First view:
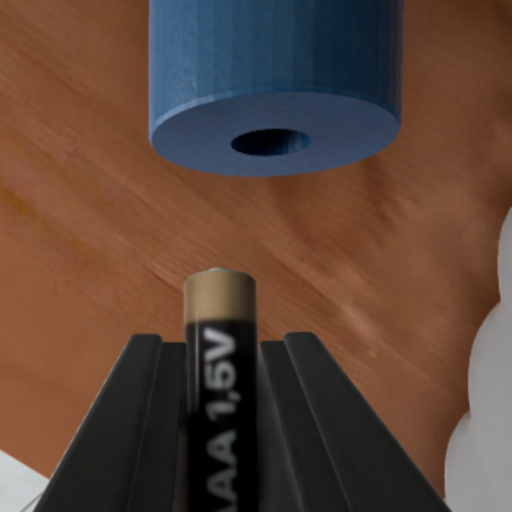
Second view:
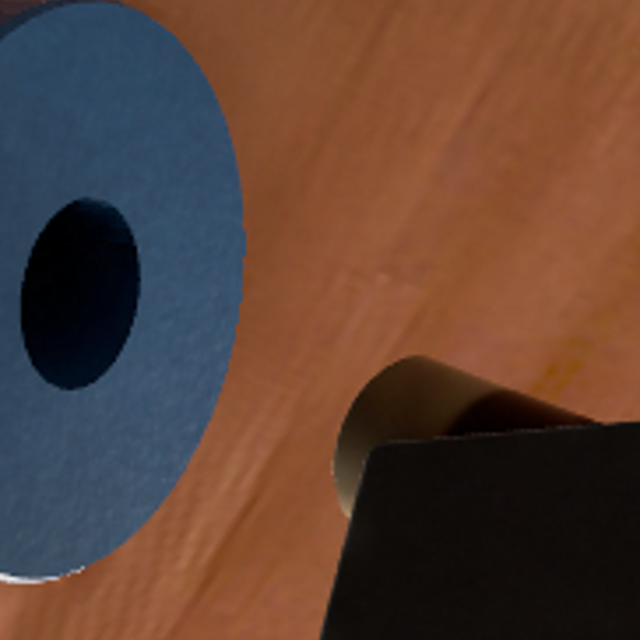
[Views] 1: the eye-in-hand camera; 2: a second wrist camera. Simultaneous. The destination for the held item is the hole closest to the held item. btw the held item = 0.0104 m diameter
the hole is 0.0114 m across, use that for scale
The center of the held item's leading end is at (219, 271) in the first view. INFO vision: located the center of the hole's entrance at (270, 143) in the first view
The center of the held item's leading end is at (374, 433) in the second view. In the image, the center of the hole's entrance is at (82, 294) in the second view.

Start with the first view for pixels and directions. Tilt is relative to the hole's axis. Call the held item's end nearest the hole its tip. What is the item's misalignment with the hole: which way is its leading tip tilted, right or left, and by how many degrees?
Left, 2 degrees
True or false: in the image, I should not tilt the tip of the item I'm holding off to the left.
True
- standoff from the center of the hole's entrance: 18.2 mm
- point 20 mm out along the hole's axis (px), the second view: (374, 343)
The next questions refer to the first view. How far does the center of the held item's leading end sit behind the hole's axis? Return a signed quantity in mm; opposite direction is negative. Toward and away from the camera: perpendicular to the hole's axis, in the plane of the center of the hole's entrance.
-0.9
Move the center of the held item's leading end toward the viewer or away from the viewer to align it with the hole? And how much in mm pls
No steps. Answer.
0.9 mm away
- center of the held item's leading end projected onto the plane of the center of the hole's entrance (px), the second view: (117, 384)
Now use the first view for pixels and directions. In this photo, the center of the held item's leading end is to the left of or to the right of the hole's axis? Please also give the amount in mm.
7.0 mm left
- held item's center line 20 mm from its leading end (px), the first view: (221, 410)
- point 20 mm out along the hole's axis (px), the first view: (268, 285)
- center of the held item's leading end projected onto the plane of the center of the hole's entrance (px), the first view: (221, 142)
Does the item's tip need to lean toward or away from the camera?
It needs to lean toward the camera.
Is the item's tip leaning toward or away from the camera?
It's leaning away from the camera.
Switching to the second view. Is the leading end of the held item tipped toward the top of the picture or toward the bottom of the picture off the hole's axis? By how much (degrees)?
9 degrees up
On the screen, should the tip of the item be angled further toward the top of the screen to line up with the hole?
No
